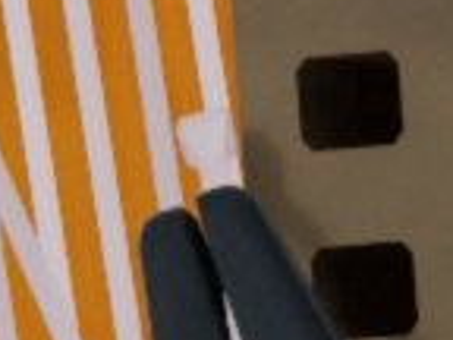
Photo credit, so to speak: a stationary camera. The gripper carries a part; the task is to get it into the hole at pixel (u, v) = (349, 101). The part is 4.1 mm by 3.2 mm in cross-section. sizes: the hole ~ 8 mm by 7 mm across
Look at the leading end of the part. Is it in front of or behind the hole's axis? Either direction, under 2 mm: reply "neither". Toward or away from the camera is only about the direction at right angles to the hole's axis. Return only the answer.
Behind
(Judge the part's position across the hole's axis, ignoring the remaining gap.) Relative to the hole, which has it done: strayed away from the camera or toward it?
away
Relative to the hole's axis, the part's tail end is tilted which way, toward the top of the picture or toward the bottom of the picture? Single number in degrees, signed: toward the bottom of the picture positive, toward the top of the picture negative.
14
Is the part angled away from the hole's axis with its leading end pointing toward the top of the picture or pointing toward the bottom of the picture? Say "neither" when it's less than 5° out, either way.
Up
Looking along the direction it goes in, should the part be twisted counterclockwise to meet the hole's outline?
No.
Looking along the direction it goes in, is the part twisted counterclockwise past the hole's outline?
Yes.
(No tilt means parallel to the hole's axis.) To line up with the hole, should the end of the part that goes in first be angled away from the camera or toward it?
toward
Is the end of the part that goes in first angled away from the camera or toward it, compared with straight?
away
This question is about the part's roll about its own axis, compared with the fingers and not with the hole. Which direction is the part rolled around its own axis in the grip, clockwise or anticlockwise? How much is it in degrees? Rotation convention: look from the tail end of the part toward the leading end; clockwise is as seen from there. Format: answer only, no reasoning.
4° clockwise
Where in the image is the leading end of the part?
(206, 129)
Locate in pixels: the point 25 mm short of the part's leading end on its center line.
(218, 213)
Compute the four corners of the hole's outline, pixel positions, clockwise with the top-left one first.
(294, 59), (397, 49), (404, 143), (302, 152)
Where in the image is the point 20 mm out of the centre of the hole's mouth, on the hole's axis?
(270, 97)
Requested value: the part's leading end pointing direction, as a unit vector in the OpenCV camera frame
[0.02, -0.24, 0.97]
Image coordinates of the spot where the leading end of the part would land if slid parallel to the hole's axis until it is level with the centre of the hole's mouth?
(225, 130)
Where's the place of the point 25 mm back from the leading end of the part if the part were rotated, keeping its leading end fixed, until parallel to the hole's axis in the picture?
(100, 126)
